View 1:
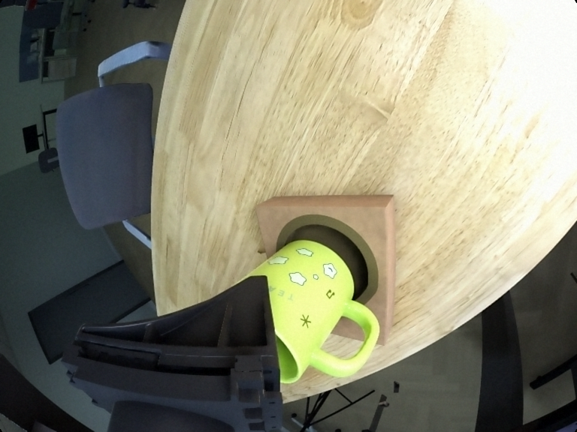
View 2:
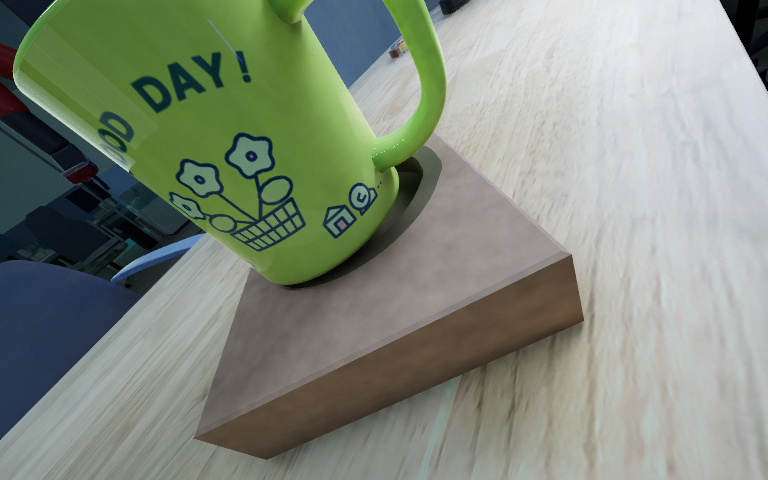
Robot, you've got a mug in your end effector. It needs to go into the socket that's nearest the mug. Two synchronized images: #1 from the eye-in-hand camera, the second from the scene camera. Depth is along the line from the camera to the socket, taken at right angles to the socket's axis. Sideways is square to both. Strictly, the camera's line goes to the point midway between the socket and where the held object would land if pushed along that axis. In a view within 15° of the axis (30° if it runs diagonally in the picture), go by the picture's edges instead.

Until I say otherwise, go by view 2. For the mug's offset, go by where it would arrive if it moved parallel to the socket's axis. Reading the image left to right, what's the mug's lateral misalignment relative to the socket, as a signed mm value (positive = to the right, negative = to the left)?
-12.1 mm
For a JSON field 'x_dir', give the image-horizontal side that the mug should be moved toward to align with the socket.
right
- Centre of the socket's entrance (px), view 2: [347, 204]
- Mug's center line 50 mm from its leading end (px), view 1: [285, 309]
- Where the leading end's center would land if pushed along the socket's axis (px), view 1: [316, 275]
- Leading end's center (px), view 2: [330, 219]
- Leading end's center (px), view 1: [314, 277]
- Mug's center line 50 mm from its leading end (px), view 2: [256, 136]
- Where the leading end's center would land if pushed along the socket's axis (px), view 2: [333, 223]
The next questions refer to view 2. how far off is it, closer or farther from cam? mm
closer, 7.2 mm
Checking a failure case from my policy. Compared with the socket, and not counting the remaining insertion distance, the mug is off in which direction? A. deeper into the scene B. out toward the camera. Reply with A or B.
B
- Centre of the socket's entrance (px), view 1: [323, 268]
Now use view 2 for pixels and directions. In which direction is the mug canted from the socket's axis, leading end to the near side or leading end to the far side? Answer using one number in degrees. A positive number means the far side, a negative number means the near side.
0
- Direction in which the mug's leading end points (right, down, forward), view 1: [0.55, -0.36, 0.75]
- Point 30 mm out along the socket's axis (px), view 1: [307, 286]
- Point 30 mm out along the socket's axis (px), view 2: [312, 159]
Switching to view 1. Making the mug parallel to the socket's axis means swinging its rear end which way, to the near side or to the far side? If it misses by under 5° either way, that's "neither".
neither
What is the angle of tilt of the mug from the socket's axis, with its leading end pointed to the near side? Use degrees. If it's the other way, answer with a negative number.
1
